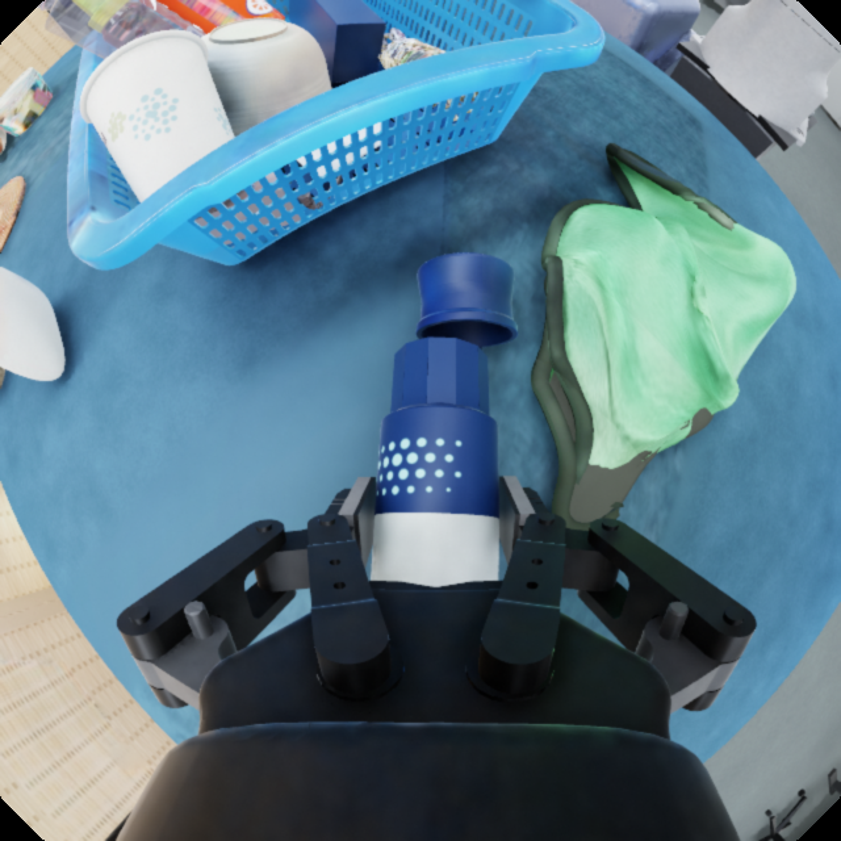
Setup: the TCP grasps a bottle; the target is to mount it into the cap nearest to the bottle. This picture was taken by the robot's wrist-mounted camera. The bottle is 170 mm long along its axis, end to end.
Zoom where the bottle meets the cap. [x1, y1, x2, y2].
[210, 260, 600, 650]
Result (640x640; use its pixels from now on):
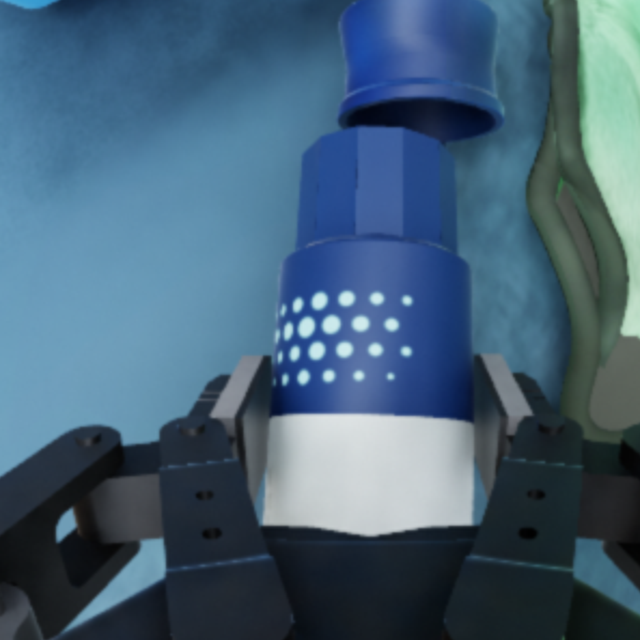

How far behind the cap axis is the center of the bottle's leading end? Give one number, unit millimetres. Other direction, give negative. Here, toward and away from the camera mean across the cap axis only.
-6.3

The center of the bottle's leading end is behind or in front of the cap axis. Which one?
in front

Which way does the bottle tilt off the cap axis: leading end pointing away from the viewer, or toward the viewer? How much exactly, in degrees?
15 deg away

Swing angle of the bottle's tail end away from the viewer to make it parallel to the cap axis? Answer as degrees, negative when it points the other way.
+15

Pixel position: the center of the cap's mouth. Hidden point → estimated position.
[420, 123]

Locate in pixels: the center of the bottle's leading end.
[378, 164]

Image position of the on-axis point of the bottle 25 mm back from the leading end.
[376, 251]

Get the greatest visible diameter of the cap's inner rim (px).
151

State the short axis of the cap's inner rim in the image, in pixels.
42

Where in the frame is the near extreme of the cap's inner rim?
[423, 99]

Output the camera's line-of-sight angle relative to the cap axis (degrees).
74

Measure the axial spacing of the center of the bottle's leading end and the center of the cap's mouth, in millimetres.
13.6

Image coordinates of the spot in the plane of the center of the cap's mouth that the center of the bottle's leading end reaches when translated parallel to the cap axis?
[378, 117]

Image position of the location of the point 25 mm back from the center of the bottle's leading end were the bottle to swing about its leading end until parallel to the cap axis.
[377, 256]

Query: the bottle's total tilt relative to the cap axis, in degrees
15
